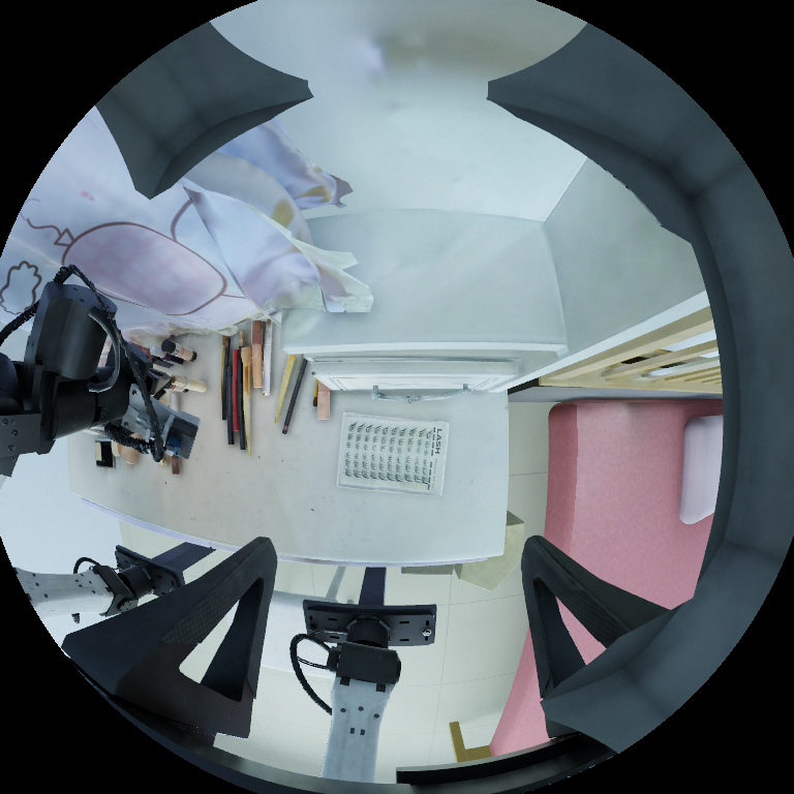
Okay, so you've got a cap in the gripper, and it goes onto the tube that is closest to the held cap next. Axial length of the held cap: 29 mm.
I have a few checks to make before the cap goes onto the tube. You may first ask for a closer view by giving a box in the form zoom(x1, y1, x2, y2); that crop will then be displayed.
zoom(120, 340, 230, 450)
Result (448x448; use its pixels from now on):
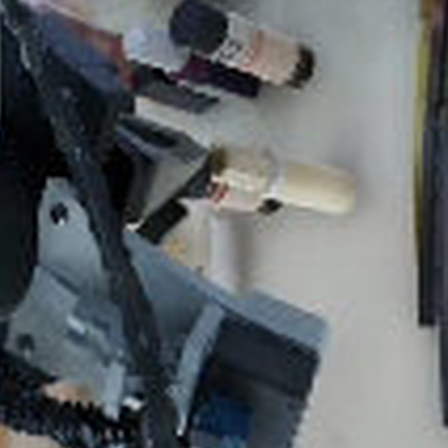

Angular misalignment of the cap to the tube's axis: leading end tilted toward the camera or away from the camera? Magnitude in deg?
Hard to tell from this view: somewhere between 18° toward and 11° away. I'd look again from closer, or from another side.

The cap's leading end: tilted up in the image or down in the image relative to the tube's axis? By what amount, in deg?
Can't tell exactly from this view: probably between 29° up and 1° down. A closer look or another angle would help.

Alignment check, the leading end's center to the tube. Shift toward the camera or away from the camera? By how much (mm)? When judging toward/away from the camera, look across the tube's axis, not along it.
Can't tell exactly from this view: somewhere between 6.0 mm toward and 4.0 mm away. A closer look or another angle would help.

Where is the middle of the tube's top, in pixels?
(215, 160)

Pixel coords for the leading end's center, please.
(200, 174)

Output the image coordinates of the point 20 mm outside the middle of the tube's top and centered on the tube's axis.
(178, 150)

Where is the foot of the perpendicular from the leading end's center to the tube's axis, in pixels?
(207, 158)

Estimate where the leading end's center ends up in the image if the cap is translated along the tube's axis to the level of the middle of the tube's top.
(208, 176)
